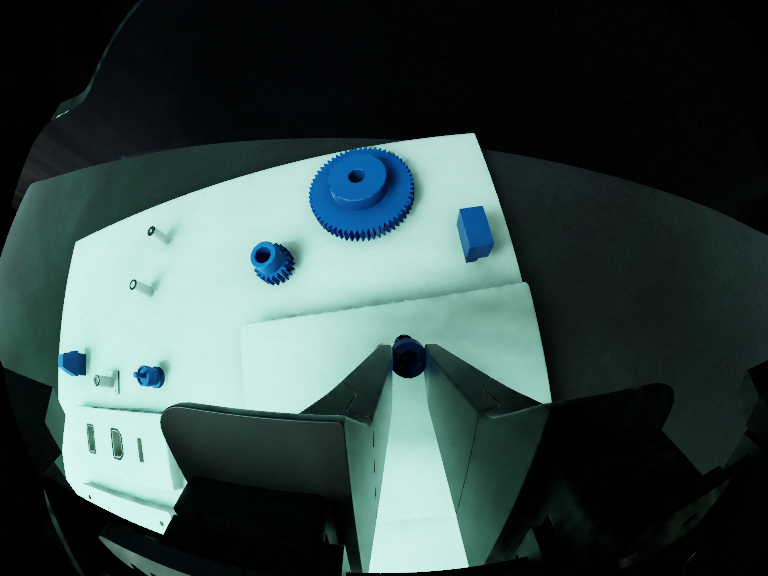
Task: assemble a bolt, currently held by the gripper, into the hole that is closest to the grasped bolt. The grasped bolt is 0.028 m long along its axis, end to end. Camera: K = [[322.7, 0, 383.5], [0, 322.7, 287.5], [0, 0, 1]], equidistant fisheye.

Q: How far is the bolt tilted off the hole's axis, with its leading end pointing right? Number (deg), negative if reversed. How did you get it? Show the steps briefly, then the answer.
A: Leading end at (403, 343)
20 mm back along its center line: (407, 354)
If it were straight, that would be at (401, 336)
The difference has a component of 5.8 px right
At about 2.8 px/mm, that's 5.8 / 2.8 = 2.1 mm
Its back end leans asin(2.1 / 20) = 6° that way, so its leading end points left
Final answer: -6

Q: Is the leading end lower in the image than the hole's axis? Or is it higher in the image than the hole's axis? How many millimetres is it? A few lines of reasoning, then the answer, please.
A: Leading end at (403, 343), hole at (384, 351)
Gap along the axis ≈ 14.6 mm
Pushed straight in, it lands at (405, 347)
Its miss has a component of 4.1 px up in the image
Scale that way ≈ 2.14 px/mm
Offset = 4.1 / 2.14 = 1.9 mm
Final answer: Higher, 1.9 mm

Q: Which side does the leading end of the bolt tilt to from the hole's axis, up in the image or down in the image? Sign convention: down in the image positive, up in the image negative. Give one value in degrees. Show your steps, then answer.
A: Leading end at (403, 343)
20 mm back along its center line: (407, 354)
If it were straight, that would be at (401, 336)
The difference has a component of 17.7 px down in the image
At about 2.77 px/mm, that's 17.7 / 2.77 = 6.4 mm
Its back end leans asin(6.4 / 20) = 19° that way, so its leading end points up in the image
Final answer: -19
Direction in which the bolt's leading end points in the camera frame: [0.00, -0.03, 1.00]
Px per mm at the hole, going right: 2.1
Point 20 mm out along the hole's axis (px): (379, 347)
